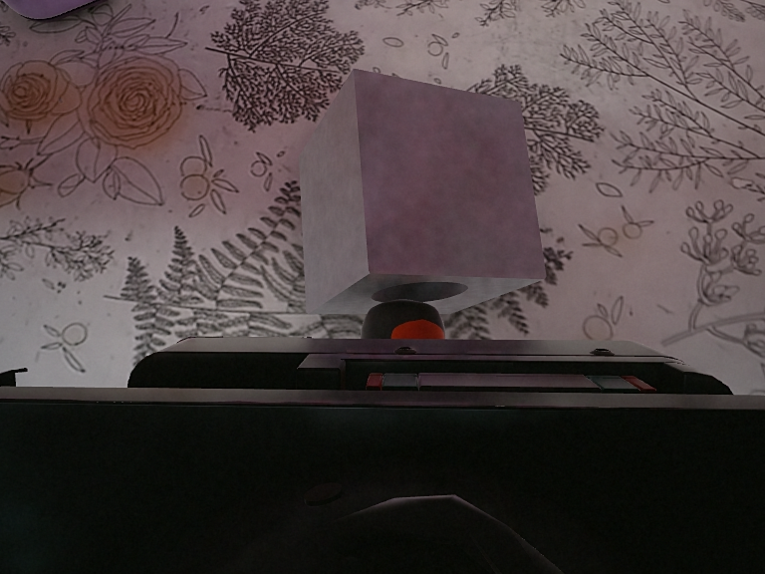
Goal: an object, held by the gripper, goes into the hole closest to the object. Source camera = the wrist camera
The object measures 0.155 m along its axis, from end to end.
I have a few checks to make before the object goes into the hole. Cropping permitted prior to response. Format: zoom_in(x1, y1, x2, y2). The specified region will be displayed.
zoom_in(330, 200, 540, 410)
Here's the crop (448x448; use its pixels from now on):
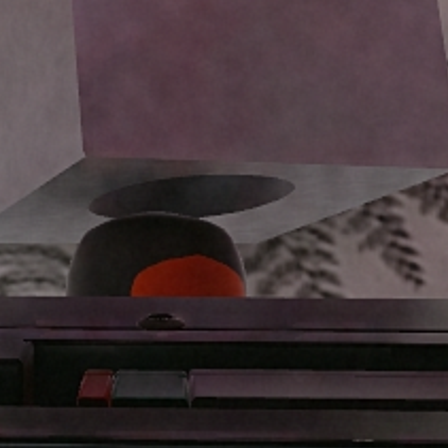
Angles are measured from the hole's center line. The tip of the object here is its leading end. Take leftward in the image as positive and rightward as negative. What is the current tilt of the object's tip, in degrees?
-4.2°
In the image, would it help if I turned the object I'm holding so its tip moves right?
No
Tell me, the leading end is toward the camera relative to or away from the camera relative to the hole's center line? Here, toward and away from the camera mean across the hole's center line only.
toward
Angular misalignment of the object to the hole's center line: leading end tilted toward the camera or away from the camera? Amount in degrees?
1.7 degrees away
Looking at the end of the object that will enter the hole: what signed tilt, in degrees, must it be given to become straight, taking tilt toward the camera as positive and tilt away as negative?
1.7°
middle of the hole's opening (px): (190, 199)
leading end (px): (154, 217)
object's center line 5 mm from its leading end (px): (155, 256)
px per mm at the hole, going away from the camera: 1.6
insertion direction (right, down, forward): [-0.08, -0.97, 0.22]
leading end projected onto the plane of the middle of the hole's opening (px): (153, 198)
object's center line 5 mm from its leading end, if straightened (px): (158, 256)
